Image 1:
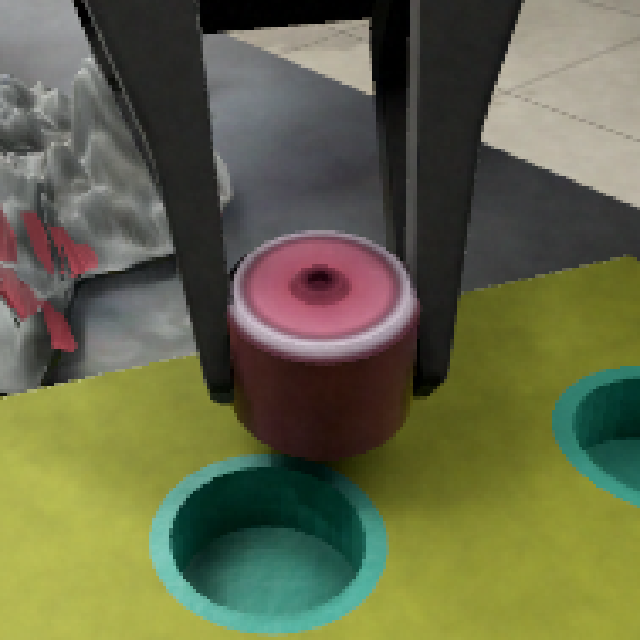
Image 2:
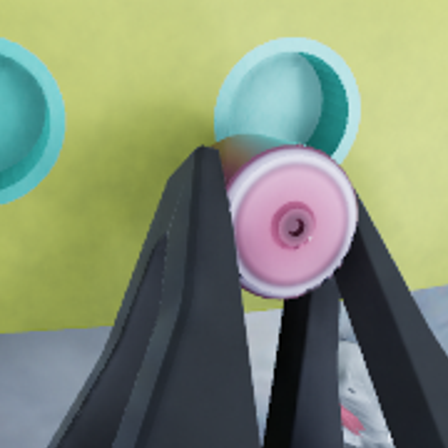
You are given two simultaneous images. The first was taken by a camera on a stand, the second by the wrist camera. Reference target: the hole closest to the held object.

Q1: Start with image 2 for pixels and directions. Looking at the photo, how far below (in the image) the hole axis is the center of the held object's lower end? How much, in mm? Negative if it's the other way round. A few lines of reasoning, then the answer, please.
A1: Leading end at [246, 202], hole at [290, 116]
Gap along the axis ≈ 11.9 mm
Pushed straight in, it lands at [225, 183]
Its miss has a component of 61.3 px down in the image
Scale that way ≈ 4.84 px/mm
Offset = 61.3 / 4.84 = 12.7 mm
Final answer: 12.7

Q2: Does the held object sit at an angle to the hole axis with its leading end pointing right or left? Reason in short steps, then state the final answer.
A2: Leading end at [246, 202]
20 mm back along its center line: [293, 225]
If it were straight, that would be at [288, 241]
The difference has a component of 4.7 px right
At about 5.85 px/mm, that's 4.7 / 5.85 = 0.8 mm
Its back end leans asin(0.8 / 20) = 2° that way, so its leading end points left
Final answer: left

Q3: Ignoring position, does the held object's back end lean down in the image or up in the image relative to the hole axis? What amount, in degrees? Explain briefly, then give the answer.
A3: Leading end at [246, 202]
20 mm back along its center line: [293, 225]
If it were straight, that would be at [288, 241]
The difference has a component of 14.7 px up in the image
At about 5.85 px/mm, that's 14.7 / 5.85 = 2.5 mm
Its back end leans asin(2.5 / 20) = 7° that way, so its leading end points down in the image
Final answer: up, 7°
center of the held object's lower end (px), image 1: [319, 389]
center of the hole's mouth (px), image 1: [266, 535]
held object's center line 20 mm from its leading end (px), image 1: [319, 285]
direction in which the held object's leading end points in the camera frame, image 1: [0.14, 0.76, 0.64]
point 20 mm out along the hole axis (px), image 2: [335, 140]
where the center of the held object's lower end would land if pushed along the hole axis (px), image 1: [320, 450]

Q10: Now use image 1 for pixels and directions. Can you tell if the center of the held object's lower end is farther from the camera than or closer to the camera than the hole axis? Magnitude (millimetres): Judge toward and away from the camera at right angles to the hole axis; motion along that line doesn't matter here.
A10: farther, 16.8 mm
